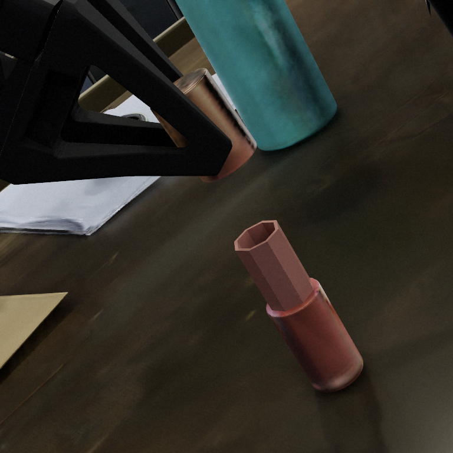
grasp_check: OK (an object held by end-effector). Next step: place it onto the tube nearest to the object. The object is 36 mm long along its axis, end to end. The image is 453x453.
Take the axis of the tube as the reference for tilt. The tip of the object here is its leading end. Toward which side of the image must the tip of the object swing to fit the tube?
Left
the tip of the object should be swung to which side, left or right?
left
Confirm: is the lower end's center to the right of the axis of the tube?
yes
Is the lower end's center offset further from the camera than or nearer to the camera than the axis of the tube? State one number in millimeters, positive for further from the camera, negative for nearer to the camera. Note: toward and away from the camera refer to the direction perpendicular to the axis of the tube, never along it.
+5.8
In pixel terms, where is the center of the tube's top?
[255, 235]
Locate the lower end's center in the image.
[229, 162]
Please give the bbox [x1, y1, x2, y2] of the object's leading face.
[201, 141, 257, 183]
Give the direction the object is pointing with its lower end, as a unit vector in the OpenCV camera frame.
[0.55, 0.75, 0.38]
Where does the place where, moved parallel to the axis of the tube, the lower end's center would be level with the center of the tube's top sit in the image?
[264, 223]
